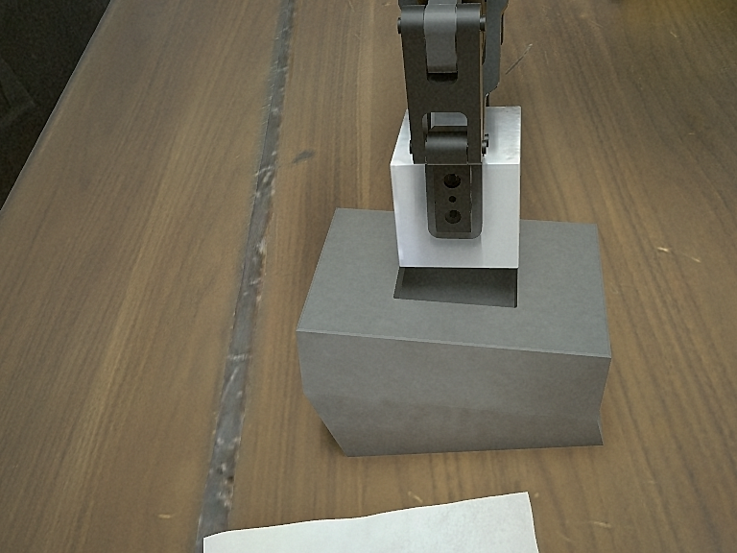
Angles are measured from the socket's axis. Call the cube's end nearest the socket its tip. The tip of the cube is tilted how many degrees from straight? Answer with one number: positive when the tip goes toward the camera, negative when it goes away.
+3°
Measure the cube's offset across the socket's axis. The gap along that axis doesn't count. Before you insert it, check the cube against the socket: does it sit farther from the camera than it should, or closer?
Farther
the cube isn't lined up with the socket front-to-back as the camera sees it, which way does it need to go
forward, toward the camera
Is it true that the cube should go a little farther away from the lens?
No
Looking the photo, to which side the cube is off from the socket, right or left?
Right
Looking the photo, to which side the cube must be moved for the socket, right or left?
Left
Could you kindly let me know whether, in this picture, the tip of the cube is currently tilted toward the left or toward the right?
The tip is tilted toward the right.
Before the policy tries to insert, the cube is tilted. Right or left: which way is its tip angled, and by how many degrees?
Right, 4 degrees
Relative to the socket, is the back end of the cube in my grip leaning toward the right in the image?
No
